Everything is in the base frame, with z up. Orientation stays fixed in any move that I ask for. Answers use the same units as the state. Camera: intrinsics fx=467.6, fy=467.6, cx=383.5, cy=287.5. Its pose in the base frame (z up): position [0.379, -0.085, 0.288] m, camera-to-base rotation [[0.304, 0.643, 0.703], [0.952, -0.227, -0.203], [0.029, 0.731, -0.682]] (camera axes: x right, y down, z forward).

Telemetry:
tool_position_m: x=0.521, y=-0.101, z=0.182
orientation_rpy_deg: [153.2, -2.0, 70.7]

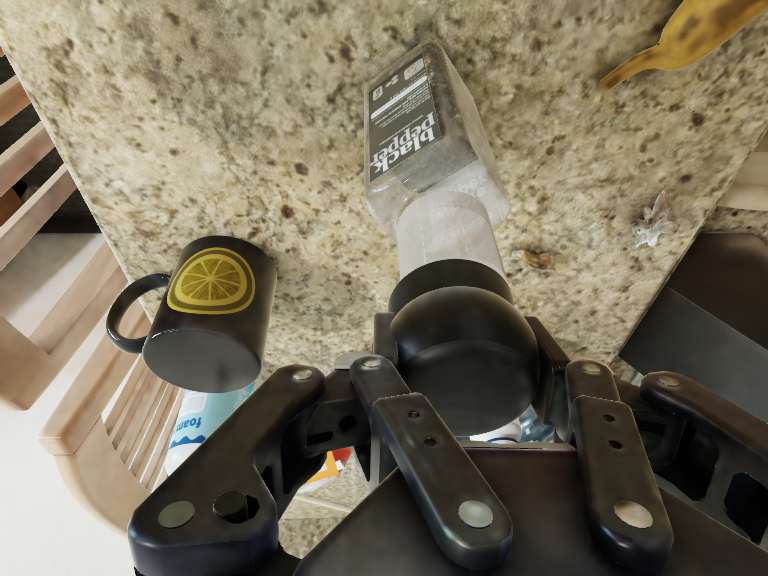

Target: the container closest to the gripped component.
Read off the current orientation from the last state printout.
[153.2, -2.0, 70.7]
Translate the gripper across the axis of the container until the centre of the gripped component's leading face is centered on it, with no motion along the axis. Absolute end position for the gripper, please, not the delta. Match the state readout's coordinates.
x=0.521, y=-0.098, z=0.182
